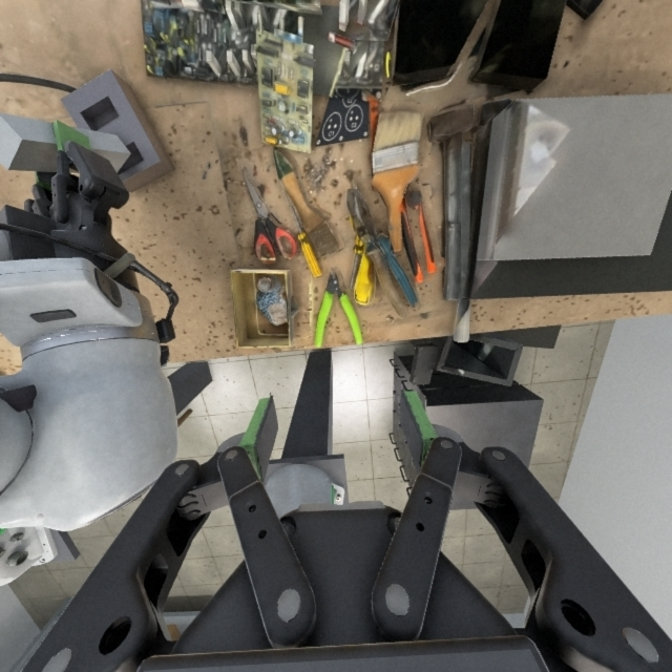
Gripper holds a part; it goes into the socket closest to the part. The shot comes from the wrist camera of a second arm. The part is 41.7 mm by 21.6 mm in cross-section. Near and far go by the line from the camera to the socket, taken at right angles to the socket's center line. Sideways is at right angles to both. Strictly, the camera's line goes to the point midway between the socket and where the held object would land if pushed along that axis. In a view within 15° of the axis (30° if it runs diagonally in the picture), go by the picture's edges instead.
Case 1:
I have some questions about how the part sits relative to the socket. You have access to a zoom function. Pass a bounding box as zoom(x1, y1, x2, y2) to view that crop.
zoom(0, 50, 240, 290)
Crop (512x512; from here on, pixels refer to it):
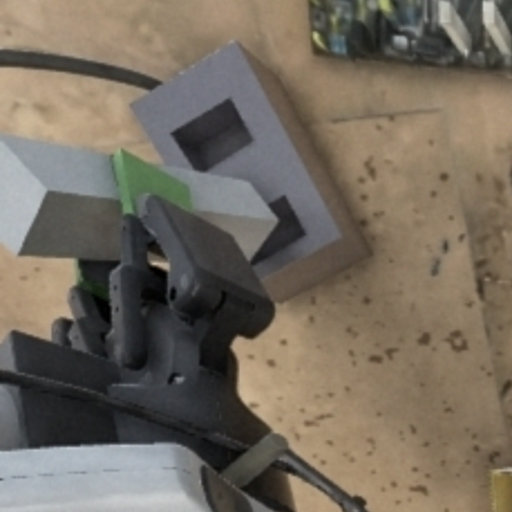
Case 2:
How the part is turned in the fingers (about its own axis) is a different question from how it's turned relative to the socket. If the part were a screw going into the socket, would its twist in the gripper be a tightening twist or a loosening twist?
It would be a loosening twist of 3 degrees.
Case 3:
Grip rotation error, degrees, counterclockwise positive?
+3°
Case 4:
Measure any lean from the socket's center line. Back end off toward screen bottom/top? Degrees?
Toward screen bottom, 17°
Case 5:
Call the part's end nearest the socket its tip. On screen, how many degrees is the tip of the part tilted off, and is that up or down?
17°, up
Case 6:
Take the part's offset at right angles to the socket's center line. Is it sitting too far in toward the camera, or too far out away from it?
Too far out away from it
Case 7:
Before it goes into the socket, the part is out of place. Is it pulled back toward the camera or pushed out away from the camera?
Pushed out
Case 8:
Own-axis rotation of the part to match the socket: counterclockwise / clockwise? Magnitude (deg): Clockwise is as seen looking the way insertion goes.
8° clockwise
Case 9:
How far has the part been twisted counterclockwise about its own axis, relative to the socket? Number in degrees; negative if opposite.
8
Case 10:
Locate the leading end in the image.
(246, 226)
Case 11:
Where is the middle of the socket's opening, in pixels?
(267, 231)
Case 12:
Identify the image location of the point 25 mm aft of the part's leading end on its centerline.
(205, 221)
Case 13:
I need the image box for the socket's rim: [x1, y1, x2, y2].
[226, 194, 308, 267]
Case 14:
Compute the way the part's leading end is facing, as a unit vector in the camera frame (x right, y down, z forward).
[0.13, -0.53, 0.84]
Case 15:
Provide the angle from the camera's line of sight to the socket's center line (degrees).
39
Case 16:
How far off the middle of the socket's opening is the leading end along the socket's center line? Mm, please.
11.1 mm
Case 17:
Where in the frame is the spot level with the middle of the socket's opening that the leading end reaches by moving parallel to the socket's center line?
(262, 233)
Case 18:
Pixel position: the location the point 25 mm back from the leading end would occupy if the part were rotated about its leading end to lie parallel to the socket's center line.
(206, 206)
